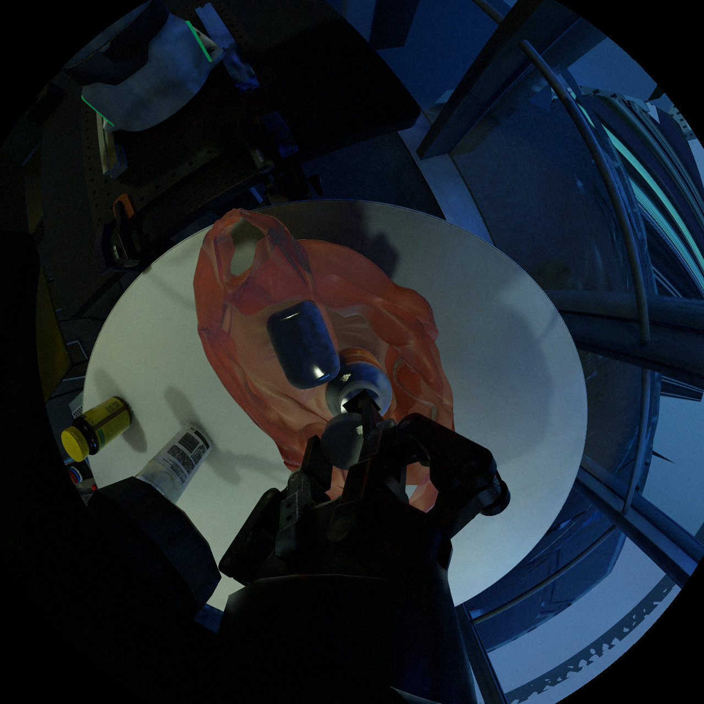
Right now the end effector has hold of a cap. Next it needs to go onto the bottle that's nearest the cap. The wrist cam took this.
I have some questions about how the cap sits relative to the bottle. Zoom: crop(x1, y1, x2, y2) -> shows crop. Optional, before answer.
crop(290, 370, 420, 500)
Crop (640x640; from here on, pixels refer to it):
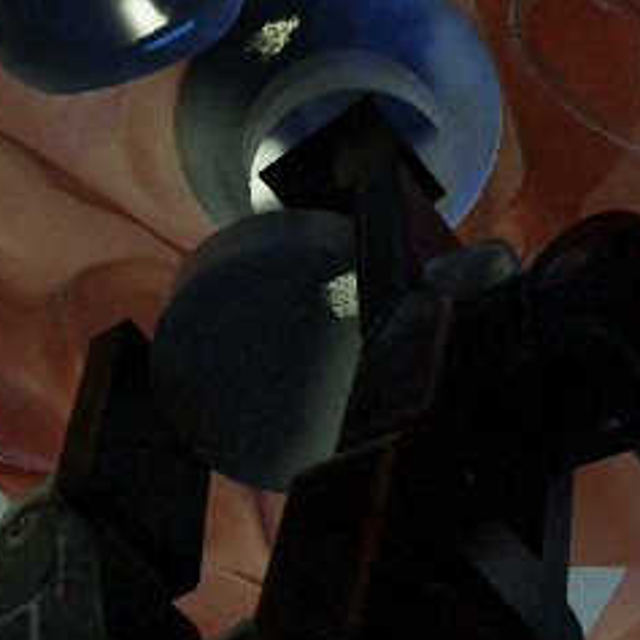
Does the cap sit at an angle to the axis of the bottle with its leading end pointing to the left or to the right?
Right
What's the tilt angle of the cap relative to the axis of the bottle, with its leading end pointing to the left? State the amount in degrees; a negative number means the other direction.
-6.2
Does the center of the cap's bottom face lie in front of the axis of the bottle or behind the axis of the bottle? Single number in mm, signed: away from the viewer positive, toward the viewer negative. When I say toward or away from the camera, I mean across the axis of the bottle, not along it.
10
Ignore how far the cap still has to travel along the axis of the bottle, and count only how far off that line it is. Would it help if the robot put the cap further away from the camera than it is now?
No
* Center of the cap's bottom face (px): (301, 336)
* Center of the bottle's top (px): (352, 184)
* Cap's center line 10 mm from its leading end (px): (297, 374)
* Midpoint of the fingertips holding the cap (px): (280, 300)
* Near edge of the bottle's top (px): (337, 89)
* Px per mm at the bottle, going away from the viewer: 6.0
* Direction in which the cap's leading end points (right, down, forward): [0.05, -0.21, 0.98]
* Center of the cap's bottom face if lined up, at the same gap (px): (370, 257)
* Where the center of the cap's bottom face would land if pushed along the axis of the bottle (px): (291, 256)
